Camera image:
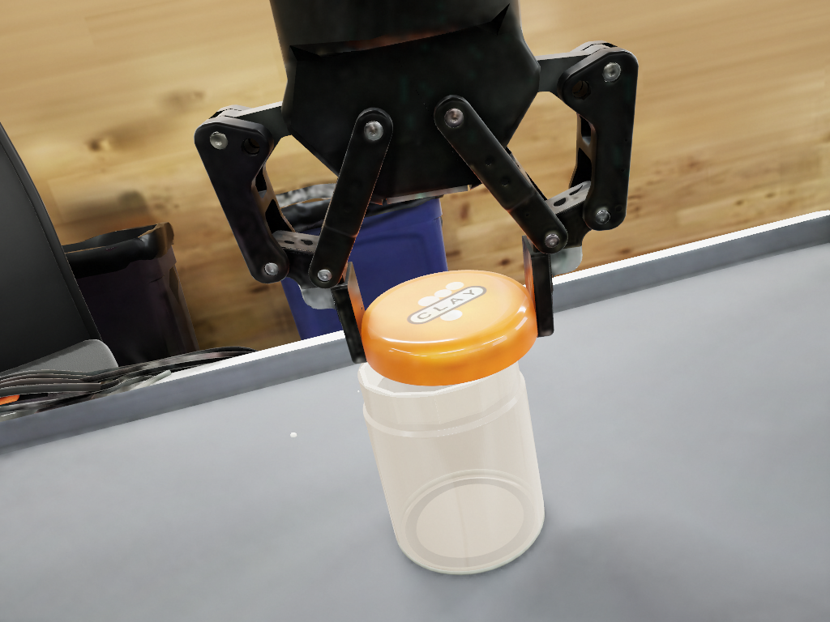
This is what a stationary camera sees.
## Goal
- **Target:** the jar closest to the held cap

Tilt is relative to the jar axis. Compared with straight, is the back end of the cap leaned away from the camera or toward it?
Toward the camera
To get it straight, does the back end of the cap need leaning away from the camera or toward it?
Away from the camera
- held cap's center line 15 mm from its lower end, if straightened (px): (443, 302)
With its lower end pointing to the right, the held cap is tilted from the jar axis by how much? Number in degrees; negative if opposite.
-1
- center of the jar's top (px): (434, 356)
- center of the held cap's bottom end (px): (449, 336)
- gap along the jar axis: 7 mm
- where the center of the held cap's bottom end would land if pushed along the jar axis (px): (452, 352)
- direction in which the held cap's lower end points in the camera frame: [0.17, 0.87, 0.45]
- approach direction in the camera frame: [0.20, 0.92, 0.33]
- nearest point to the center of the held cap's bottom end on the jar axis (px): (431, 340)
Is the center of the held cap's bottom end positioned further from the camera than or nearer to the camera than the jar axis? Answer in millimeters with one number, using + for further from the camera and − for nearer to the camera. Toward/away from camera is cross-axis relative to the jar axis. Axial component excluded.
1
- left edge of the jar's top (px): (359, 371)
